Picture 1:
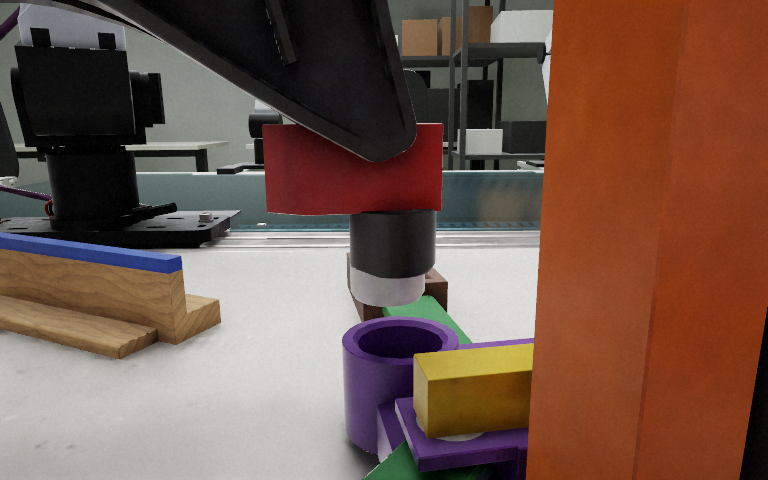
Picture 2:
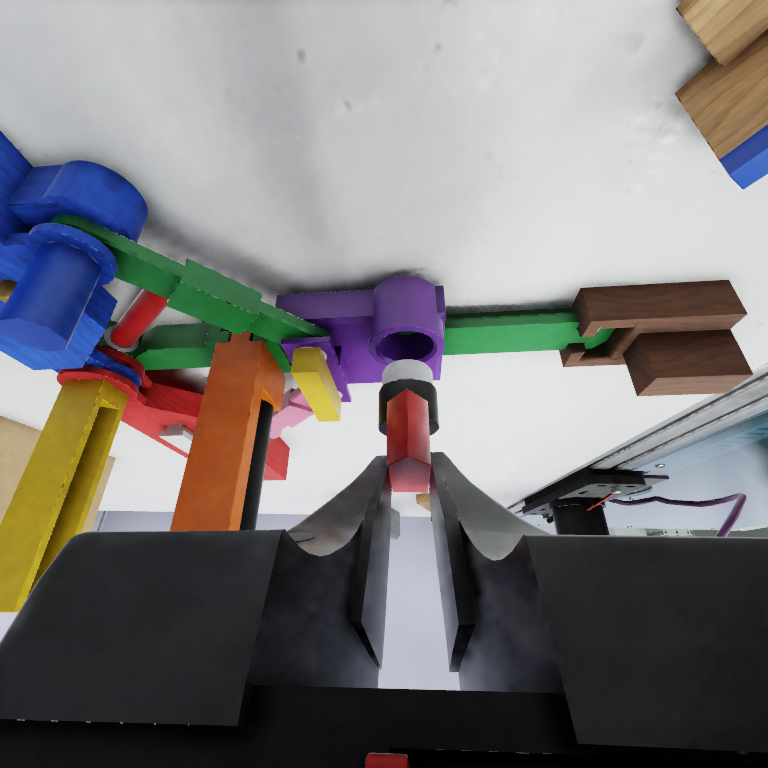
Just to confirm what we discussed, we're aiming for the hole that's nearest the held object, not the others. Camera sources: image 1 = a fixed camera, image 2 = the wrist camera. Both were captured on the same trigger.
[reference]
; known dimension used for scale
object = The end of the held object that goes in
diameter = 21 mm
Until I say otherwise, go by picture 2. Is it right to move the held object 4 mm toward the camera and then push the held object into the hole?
No. That move goes the wrong way. Shift the held object 4 mm away from the camera. Then push it straight in.
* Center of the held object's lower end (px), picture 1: (387, 295)
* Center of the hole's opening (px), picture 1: (400, 337)
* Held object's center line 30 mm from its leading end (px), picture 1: (387, 191)
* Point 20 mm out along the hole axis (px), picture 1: (400, 271)
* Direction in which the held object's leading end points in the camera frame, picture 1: [0.01, 0.97, 0.23]
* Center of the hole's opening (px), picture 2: (406, 349)
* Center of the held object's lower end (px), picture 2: (407, 370)
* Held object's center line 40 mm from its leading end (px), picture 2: (409, 462)
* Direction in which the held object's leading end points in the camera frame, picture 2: [0.01, -0.88, 0.47]
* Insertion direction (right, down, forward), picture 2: [0.00, -0.88, 0.48]
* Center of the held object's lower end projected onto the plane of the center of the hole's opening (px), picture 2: (406, 345)
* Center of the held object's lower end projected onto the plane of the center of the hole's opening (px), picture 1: (388, 338)
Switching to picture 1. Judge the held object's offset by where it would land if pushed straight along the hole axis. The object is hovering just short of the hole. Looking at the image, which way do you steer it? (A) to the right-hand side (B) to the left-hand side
A
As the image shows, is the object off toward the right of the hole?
No
